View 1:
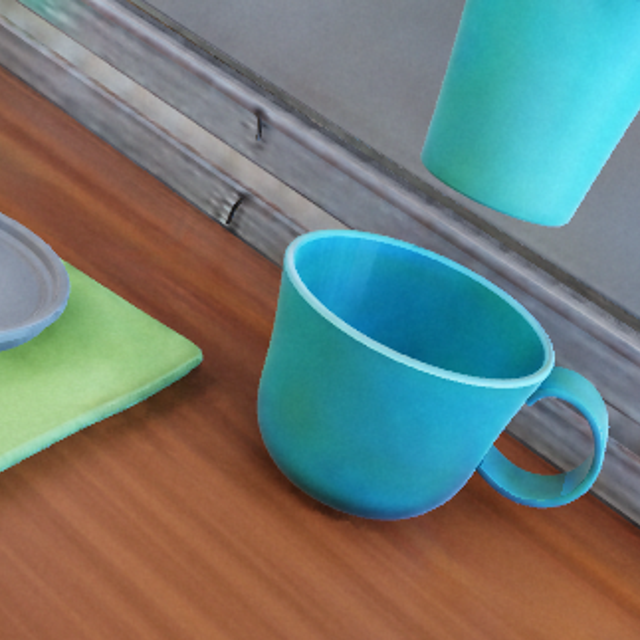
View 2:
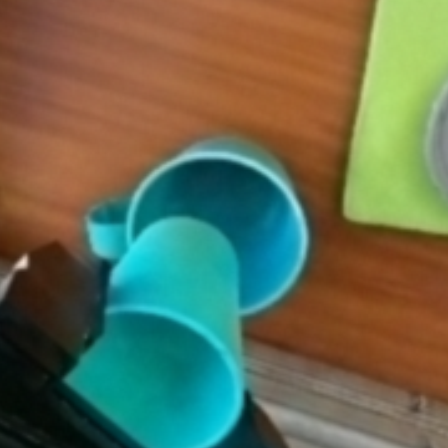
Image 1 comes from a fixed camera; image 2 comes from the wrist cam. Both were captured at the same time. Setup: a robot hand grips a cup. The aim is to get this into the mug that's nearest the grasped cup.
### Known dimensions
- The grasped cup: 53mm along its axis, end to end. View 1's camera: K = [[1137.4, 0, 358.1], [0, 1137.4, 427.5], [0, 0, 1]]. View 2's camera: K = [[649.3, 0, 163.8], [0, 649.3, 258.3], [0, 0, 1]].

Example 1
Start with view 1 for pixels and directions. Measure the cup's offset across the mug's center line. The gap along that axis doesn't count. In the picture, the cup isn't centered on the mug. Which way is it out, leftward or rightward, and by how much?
Rightward, 4 mm
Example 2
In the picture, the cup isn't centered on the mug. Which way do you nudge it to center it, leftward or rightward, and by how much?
Leftward, 4 mm
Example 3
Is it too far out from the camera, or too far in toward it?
Too far in toward the camera, 6 mm.
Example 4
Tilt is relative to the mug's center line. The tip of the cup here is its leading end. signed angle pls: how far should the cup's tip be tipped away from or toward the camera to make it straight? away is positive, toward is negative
+3°
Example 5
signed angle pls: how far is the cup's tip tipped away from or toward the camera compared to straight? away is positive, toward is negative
-3°
